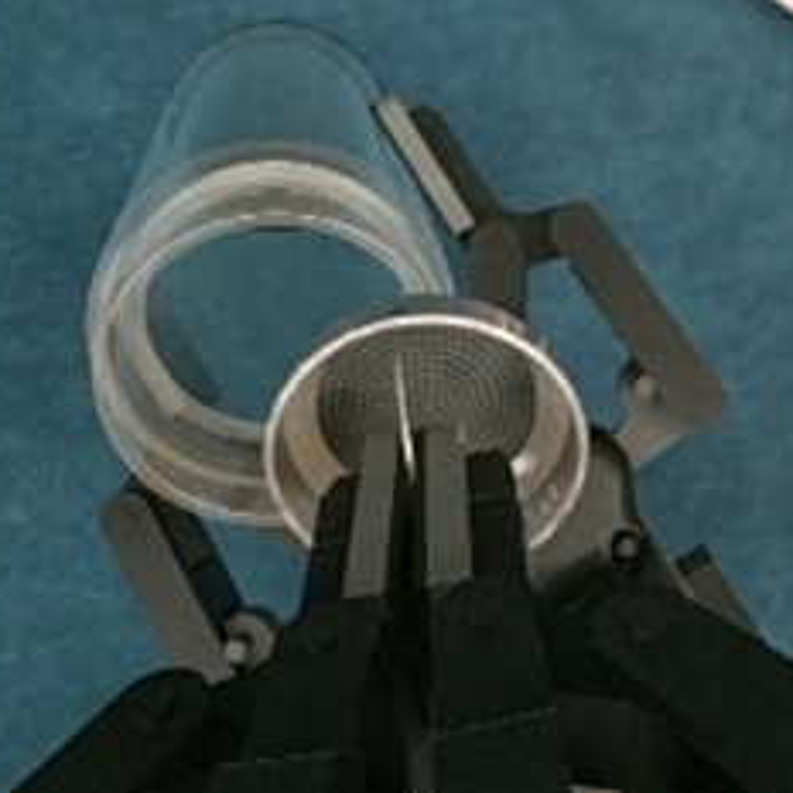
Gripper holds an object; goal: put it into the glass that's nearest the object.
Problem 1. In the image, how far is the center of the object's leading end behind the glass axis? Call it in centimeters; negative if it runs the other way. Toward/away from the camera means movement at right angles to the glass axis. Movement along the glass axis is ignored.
0.39
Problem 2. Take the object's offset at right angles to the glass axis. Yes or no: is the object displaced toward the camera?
No
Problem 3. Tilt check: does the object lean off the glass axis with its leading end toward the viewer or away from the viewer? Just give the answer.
toward
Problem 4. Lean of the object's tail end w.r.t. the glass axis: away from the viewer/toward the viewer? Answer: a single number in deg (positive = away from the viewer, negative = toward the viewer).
6
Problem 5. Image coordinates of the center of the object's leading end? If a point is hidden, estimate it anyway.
[427, 406]
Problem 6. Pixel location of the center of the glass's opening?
[276, 375]
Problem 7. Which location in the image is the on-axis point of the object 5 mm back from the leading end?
[427, 423]
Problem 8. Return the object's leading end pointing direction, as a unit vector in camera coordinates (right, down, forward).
[-0.07, -0.38, 0.92]
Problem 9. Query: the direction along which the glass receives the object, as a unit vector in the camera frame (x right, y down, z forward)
[-0.19, -0.28, 0.94]
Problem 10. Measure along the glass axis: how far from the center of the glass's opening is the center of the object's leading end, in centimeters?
1.29 cm
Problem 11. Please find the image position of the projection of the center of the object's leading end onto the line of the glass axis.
[276, 409]
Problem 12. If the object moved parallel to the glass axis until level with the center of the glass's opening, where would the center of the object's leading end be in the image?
[418, 372]
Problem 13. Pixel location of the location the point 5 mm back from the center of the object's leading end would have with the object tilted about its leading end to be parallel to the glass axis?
[431, 420]
